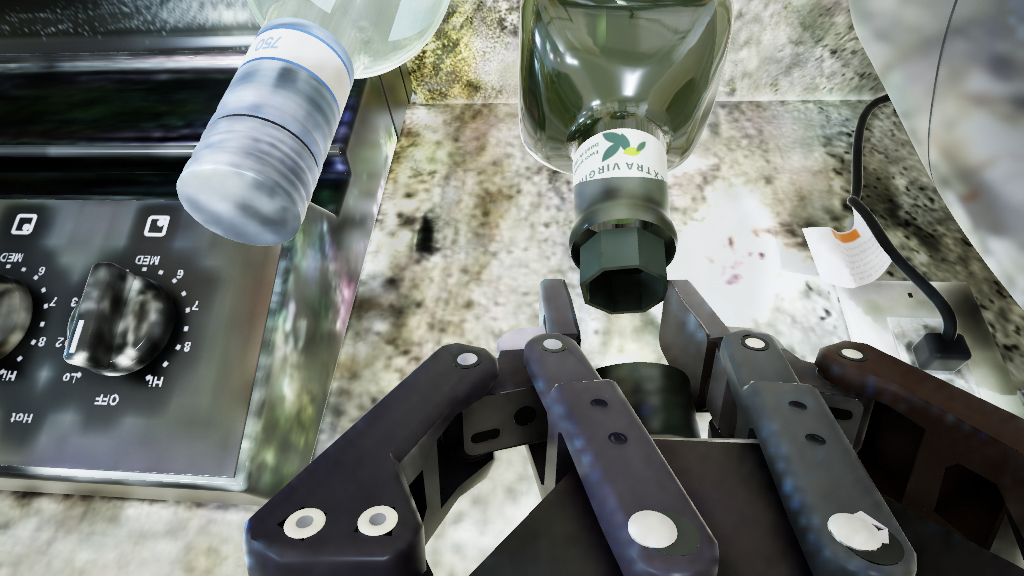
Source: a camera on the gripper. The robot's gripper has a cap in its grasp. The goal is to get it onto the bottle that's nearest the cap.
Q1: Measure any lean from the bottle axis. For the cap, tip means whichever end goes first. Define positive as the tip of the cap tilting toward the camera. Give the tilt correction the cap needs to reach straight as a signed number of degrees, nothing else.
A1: -3
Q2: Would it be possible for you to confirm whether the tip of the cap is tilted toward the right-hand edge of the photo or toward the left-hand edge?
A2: It is tilted toward the left-hand edge.
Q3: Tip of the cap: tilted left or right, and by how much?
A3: Left by 5°
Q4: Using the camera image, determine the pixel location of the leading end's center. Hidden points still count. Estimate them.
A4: x=627, y=387
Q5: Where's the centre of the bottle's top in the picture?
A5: x=624, y=291
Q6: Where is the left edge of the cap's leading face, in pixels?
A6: x=566, y=392
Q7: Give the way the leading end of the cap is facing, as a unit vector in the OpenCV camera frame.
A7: [-0.02, -0.84, 0.54]
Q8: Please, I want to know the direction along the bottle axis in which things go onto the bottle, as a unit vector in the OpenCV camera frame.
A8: [0.07, -0.82, 0.57]
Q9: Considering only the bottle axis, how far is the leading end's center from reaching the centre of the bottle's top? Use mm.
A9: 29.8 mm
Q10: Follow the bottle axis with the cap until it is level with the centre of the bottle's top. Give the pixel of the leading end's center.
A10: x=623, y=291
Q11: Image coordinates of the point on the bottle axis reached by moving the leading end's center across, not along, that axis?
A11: x=628, y=387
